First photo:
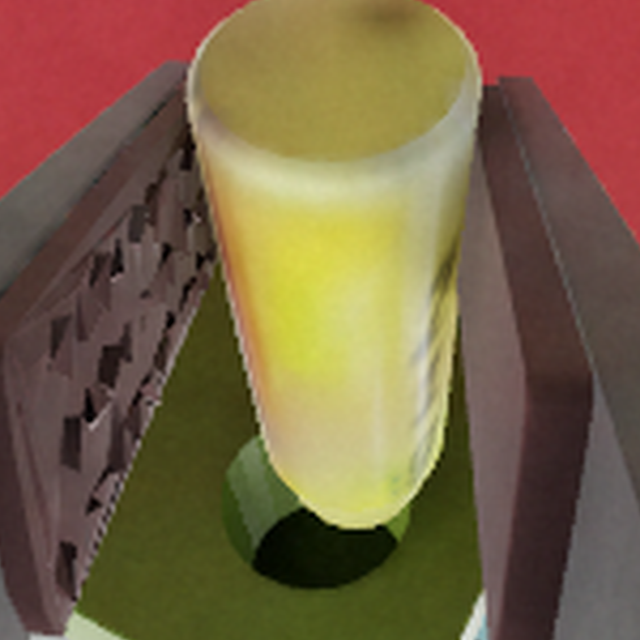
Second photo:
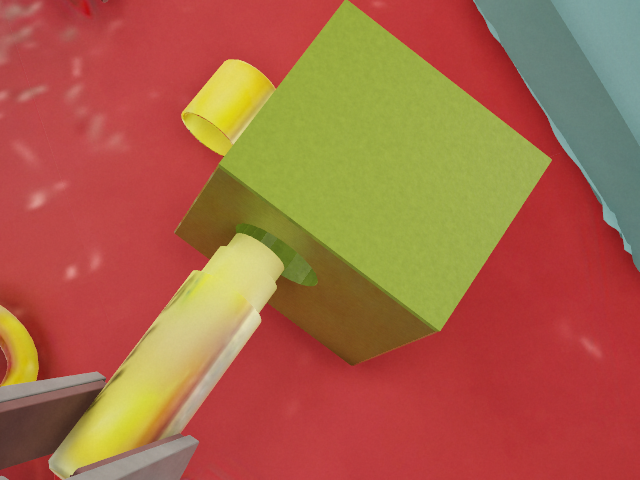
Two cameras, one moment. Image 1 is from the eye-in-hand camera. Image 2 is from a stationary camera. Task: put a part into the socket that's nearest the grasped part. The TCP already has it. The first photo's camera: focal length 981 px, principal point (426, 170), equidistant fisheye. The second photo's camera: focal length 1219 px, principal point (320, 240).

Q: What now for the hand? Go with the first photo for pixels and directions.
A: Move the part 6.6 mm left and 3.0 mm toward the camera. Then guide it straight in.
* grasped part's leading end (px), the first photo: (356, 475)
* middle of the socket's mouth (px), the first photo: (314, 500)
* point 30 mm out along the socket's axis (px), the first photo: (297, 407)
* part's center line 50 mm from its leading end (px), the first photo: (344, 288)
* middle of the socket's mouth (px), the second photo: (276, 255)
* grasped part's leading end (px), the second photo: (259, 252)
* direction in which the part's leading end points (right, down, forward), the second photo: [0.56, -0.77, 0.33]
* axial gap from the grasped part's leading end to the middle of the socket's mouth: 0.4 mm
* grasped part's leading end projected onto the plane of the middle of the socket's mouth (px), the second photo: (260, 251)
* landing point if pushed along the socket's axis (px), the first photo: (356, 476)
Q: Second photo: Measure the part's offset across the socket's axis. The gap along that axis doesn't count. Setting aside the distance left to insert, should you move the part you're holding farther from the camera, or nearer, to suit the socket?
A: Nearer
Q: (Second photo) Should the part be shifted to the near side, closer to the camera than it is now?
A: Yes
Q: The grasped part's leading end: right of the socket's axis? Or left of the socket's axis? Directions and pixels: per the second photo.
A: left
